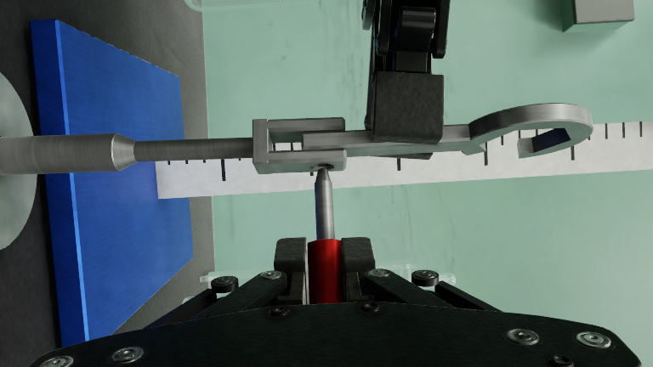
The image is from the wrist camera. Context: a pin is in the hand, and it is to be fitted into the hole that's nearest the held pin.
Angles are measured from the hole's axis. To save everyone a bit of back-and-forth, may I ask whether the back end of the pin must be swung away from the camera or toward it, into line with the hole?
Away

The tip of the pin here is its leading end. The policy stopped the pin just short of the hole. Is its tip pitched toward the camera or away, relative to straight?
Its tip is pitched away from the camera.

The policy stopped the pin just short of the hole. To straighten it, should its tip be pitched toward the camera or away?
Its tip should be pitched toward the camera.
